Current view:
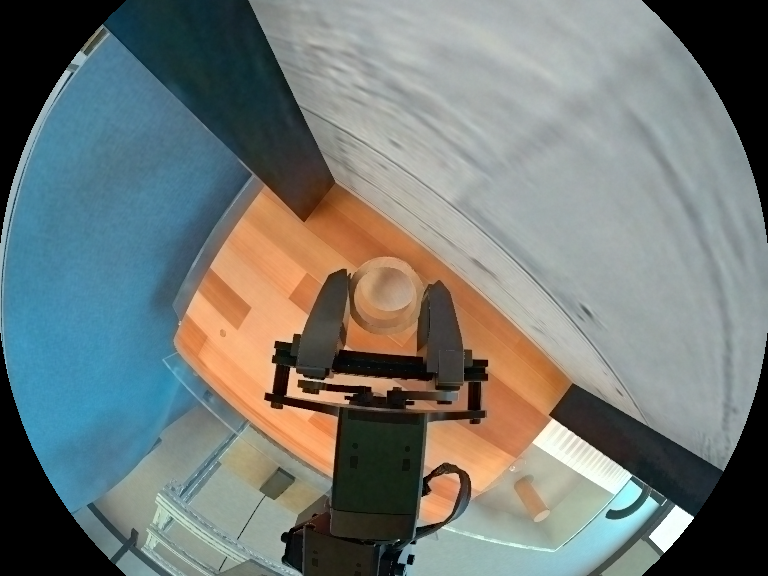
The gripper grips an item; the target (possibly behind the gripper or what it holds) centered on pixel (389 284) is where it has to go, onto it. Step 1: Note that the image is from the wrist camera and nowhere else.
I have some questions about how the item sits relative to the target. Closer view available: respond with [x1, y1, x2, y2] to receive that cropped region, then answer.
[330, 240, 430, 340]
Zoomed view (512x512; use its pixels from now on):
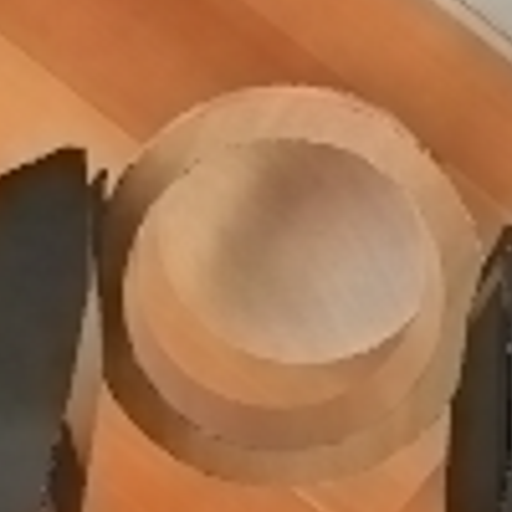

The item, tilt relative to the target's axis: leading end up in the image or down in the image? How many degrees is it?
Up, 8°

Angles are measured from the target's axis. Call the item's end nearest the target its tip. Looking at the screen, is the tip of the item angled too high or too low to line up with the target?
Too high

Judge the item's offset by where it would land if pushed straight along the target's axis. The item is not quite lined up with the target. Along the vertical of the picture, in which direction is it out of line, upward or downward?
Downward

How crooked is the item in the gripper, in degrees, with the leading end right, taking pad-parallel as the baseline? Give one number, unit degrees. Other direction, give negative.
0

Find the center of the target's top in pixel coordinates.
(304, 226)

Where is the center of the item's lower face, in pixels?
(280, 269)

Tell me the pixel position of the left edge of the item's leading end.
(98, 269)

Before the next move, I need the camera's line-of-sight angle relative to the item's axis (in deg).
11°

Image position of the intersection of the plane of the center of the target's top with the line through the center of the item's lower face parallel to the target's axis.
(278, 256)

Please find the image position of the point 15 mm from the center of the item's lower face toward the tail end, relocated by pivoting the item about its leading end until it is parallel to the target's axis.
(282, 278)
